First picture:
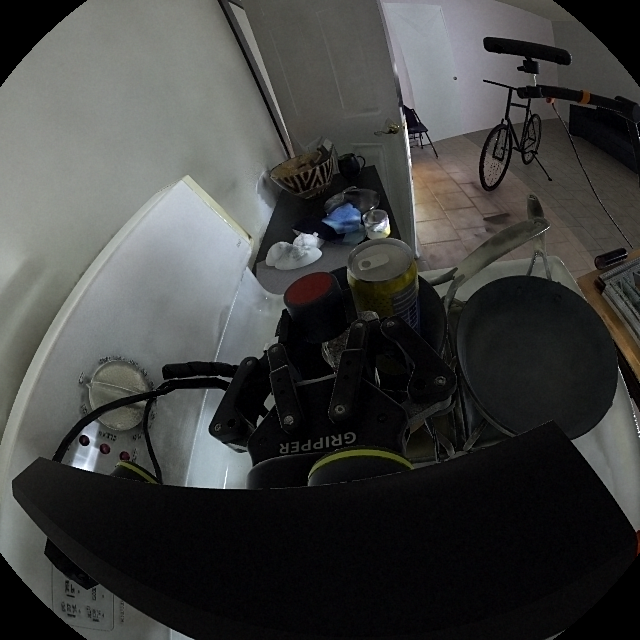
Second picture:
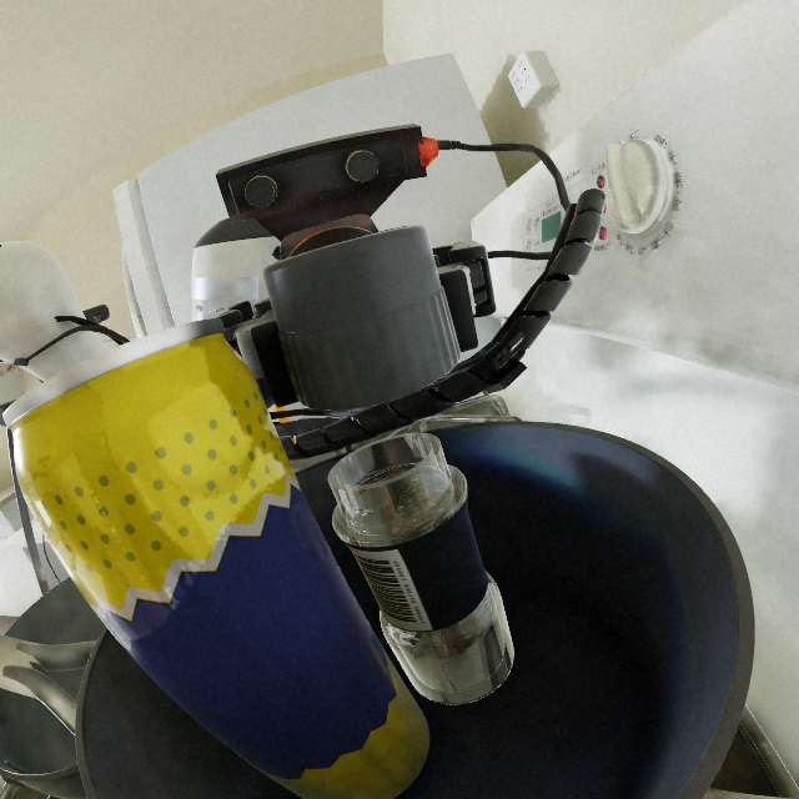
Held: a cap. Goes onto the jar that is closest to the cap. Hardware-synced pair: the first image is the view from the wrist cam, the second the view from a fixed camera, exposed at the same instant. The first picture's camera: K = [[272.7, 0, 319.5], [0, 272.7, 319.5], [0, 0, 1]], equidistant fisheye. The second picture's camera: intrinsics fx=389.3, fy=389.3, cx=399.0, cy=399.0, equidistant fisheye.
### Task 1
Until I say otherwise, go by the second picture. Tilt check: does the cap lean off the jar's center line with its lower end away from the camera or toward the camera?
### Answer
away
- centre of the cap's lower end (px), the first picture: [325, 322]
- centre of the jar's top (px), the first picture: [340, 338]
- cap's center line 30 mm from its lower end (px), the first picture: [310, 291]
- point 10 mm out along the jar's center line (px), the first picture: [337, 331]
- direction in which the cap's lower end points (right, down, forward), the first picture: [0.35, 0.71, 0.61]
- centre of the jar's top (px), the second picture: [383, 458]
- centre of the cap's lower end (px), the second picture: [376, 369]
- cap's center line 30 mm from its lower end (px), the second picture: [346, 257]
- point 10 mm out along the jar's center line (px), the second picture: [371, 425]
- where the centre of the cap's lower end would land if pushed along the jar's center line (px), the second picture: [404, 451]
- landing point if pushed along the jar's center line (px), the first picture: [333, 339]

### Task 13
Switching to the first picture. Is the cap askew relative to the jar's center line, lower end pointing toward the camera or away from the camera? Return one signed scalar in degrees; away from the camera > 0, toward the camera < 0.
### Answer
-10

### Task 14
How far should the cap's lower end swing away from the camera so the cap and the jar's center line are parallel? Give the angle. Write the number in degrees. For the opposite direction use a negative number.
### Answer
+10
